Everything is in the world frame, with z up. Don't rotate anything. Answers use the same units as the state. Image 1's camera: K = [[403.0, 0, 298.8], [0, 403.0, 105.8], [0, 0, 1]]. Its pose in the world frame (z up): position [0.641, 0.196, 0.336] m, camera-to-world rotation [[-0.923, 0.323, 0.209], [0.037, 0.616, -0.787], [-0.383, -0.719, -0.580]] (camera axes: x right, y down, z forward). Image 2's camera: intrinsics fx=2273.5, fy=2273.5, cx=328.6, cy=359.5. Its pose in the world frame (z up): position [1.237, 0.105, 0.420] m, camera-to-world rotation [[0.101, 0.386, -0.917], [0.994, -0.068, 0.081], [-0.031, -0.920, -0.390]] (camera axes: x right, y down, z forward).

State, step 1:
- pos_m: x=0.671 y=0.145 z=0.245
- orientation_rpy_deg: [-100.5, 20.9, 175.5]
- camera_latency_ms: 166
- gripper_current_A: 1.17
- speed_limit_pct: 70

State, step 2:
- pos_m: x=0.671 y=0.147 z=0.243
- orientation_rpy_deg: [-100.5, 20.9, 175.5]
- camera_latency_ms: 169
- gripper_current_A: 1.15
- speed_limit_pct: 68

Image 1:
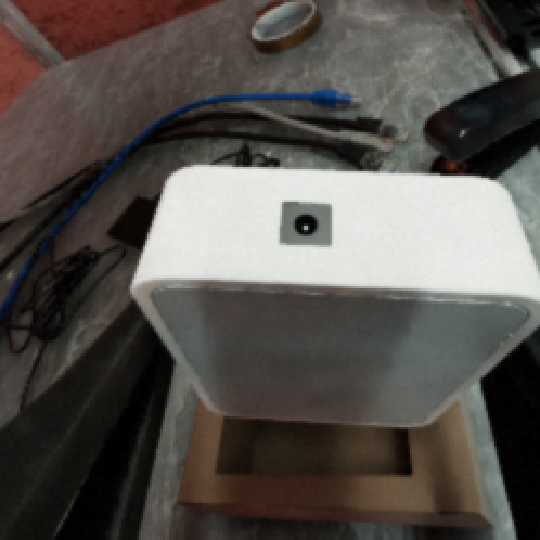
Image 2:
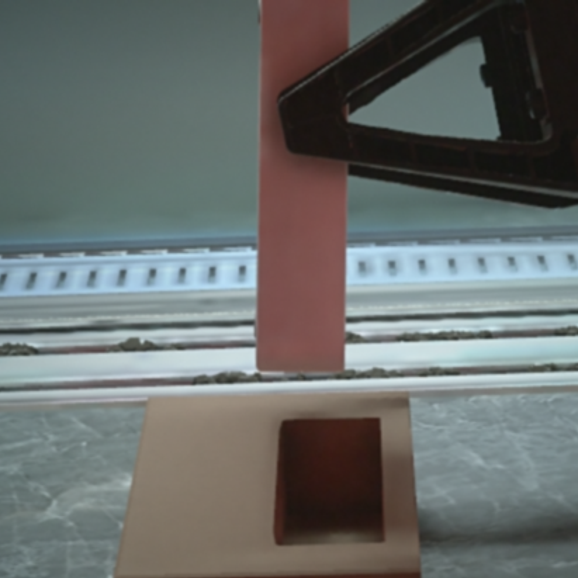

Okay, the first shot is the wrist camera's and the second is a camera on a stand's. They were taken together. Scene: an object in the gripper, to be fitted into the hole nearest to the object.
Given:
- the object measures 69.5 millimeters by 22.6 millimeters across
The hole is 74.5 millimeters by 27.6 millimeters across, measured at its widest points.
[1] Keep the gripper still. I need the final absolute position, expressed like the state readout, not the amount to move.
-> x=0.671 y=0.147 z=0.243
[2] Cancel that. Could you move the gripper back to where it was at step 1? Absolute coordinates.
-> x=0.671 y=0.145 z=0.245
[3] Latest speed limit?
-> 68%
